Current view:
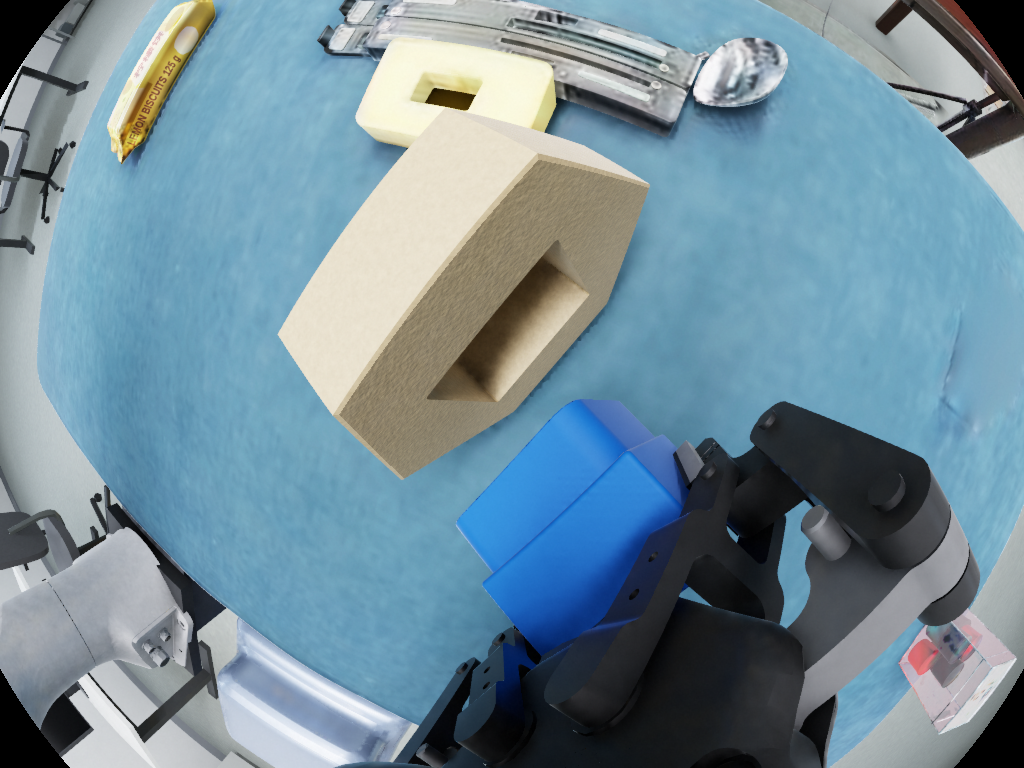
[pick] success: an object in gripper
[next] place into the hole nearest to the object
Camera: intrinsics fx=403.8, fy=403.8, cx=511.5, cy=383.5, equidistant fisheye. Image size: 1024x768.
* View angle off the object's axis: 78°

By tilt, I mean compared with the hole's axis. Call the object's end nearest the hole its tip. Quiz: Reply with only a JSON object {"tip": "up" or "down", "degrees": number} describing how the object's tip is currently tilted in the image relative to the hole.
{"tip": "up", "degrees": 3}

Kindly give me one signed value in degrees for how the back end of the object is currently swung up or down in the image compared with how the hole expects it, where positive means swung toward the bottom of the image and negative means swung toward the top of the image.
+3°

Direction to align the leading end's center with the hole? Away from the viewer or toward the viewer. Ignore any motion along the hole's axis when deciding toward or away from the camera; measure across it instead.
Away

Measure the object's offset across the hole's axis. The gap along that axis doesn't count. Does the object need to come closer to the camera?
No.

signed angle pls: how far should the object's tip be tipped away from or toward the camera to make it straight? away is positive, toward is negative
-7°

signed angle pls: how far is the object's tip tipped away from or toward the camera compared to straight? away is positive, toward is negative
+7°
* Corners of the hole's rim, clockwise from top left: (557, 238), (589, 294), (497, 402), (425, 399)
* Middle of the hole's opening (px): (521, 337)
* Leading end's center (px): (544, 460)
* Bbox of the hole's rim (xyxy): [425, 238, 589, 402]

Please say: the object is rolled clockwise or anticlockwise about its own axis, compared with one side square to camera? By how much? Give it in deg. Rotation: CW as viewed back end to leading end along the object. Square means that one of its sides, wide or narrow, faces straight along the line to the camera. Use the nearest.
Anticlockwise, 23°
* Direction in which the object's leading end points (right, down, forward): [-0.62, -0.68, 0.39]
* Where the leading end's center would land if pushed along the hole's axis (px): (470, 386)
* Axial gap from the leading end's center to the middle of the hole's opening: 38.8 mm

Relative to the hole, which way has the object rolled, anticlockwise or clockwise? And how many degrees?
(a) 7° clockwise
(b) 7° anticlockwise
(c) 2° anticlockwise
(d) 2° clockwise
b
